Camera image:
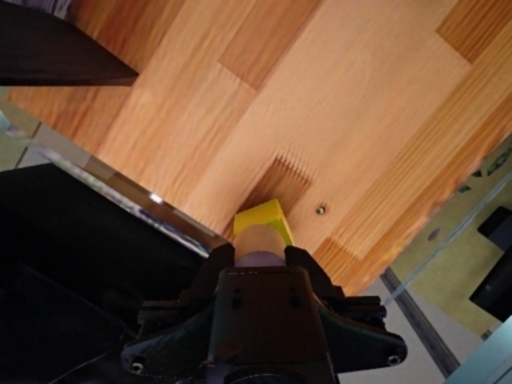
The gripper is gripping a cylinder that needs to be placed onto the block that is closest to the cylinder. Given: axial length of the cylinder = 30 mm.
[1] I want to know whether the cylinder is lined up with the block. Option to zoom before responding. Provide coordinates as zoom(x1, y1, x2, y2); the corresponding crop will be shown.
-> zoom(180, 130, 340, 290)
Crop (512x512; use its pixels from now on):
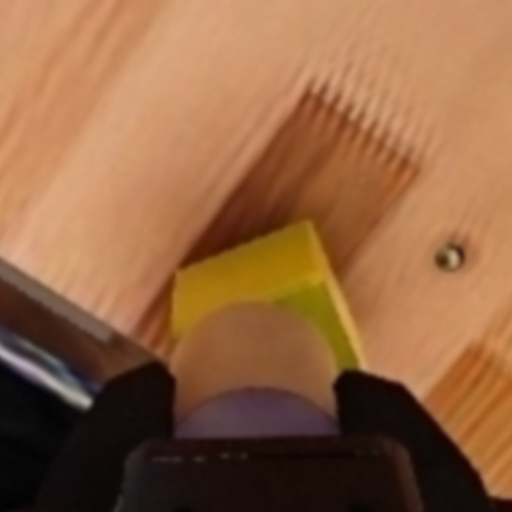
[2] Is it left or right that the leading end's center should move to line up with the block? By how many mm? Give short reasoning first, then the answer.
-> Leading end at (252, 374), block at (273, 368)
Gap along the axis ≈ 6.0 mm
Pushed straight on, it lands at (251, 358)
Its miss has a component of 21.5 px left
Scale that way ≈ 5.54 px/mm
Offset = 21.5 / 5.54 = 3.9 mm
=> 3.9 mm right
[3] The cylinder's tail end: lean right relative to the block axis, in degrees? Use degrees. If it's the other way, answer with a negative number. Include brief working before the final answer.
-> Leading end at (252, 374)
20 mm back along its center line: (255, 436)
If it were straight, that would be at (256, 432)
The difference has a component of 1.4 px left
At about 6.3 px/mm, that's 1.4 / 6.3 = 0.2 mm
Its tail end leans asin(0.2 / 20) = 1° that way, so its leading end points right
=> -1
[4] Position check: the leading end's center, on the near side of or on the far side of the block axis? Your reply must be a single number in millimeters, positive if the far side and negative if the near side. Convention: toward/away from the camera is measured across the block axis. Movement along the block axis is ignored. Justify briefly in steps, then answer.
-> Leading end at (252, 374), block at (273, 368)
Gap along the axis ≈ 6.0 mm
Pushed straight on, it lands at (251, 358)
Its miss has a component of 11.2 px to the near side
Scale that way ≈ 5.0 px/mm
Offset = 11.2 / 5.0 = 2.2 mm
=> -2.2
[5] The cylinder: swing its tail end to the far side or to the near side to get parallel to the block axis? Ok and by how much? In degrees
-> 2° to the near side
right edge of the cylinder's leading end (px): (335, 367)
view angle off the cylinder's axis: 29°
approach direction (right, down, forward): [-0.02, -0.32, 0.95]
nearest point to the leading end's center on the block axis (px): (275, 383)
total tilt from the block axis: 2°
